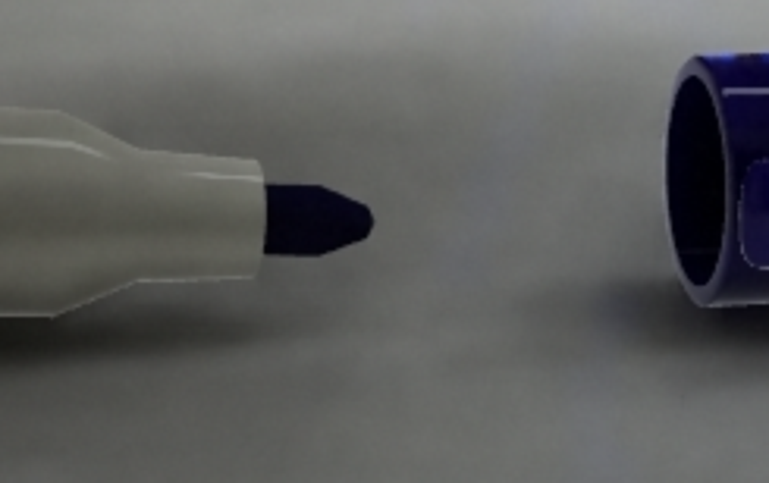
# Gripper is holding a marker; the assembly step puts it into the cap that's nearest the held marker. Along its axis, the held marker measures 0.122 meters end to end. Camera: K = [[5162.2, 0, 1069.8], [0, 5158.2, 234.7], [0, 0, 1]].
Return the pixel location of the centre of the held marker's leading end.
[375, 222]
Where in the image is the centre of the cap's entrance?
[695, 180]
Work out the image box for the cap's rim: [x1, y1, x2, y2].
[666, 75, 726, 286]
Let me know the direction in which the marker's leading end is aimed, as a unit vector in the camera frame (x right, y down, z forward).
[0.93, 0.03, 0.35]
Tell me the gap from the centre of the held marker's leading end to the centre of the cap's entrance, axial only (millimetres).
20
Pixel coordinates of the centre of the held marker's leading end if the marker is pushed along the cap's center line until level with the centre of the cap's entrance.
[693, 211]
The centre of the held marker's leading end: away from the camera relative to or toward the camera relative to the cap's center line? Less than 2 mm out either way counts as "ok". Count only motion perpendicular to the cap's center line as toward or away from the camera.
ok
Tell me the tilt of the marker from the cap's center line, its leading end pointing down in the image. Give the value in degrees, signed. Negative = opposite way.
4
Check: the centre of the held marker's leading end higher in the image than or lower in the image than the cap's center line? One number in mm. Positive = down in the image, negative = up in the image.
2
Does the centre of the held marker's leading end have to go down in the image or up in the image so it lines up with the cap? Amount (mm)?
2 mm up
